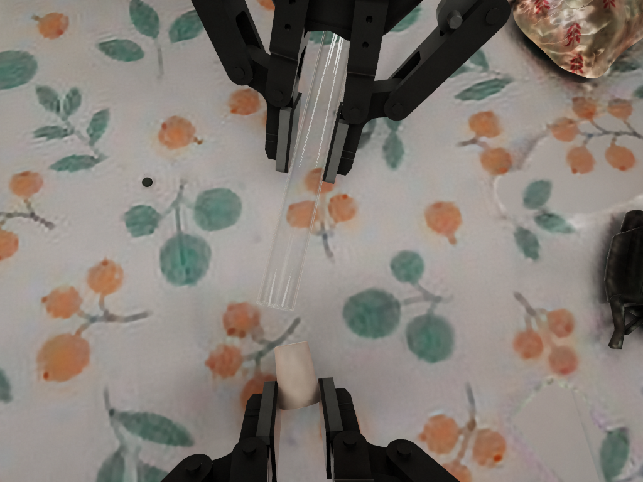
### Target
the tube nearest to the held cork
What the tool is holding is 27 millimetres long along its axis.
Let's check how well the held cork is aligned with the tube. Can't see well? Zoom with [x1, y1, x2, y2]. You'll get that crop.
[210, 290, 370, 450]
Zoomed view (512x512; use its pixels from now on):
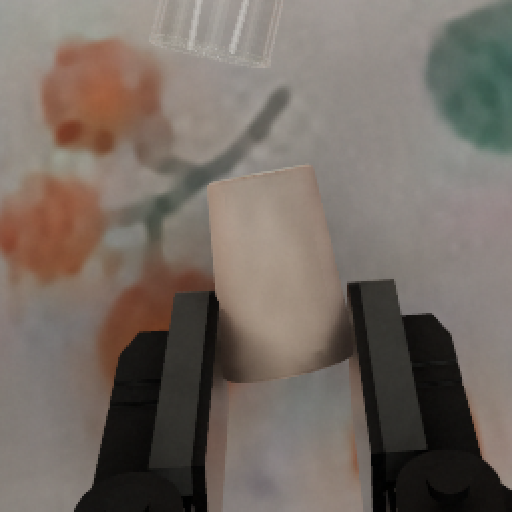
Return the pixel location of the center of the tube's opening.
[208, 55]
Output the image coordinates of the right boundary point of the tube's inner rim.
[262, 67]
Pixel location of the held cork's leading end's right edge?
[313, 163]
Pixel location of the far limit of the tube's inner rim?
[209, 58]
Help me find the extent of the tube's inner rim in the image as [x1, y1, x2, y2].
[156, 43, 261, 67]
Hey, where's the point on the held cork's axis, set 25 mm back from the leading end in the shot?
[288, 351]
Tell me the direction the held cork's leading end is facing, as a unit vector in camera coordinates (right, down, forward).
[-0.18, -0.96, 0.23]
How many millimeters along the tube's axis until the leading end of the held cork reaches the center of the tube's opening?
15.7 mm
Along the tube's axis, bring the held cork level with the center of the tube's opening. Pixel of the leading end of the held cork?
[283, 67]
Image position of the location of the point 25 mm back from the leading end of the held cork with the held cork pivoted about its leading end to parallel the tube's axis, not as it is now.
[221, 351]
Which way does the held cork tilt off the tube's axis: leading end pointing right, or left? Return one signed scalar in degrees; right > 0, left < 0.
-22
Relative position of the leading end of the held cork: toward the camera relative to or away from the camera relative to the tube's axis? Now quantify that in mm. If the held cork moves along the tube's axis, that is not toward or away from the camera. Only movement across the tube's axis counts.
Can't tell exactly from this view: somewhere between 20.0 mm toward and 2.0 mm away. I'd look again from closer, or from another side.
